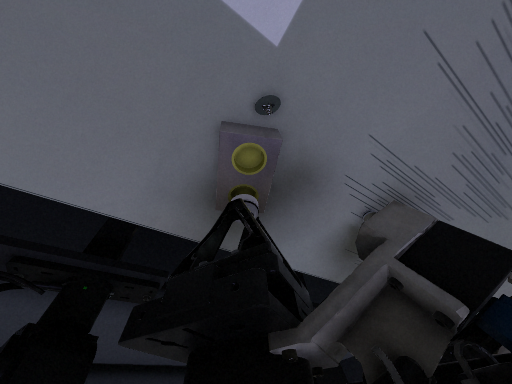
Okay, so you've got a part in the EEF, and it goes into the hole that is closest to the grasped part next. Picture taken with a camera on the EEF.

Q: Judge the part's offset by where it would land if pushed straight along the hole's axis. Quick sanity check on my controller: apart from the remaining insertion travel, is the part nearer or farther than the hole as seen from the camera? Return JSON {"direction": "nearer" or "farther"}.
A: {"direction": "nearer"}
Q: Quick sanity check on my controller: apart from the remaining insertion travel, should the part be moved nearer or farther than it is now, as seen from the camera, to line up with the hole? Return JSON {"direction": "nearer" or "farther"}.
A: {"direction": "farther"}
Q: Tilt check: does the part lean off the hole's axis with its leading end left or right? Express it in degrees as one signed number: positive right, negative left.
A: +1.5
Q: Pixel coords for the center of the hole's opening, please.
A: (243,196)
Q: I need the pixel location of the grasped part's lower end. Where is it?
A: (244,204)
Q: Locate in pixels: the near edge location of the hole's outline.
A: (242,186)
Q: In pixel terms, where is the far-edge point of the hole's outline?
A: (243,206)
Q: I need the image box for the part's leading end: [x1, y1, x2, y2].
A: [229, 193, 258, 214]
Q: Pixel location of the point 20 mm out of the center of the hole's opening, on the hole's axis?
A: (244,209)
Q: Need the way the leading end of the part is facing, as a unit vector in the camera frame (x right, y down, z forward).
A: [-0.06, -0.61, 0.79]
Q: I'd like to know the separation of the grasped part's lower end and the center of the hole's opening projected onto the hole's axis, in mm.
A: 20.1 mm
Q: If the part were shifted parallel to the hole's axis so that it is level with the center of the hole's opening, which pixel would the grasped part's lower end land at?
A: (243,192)
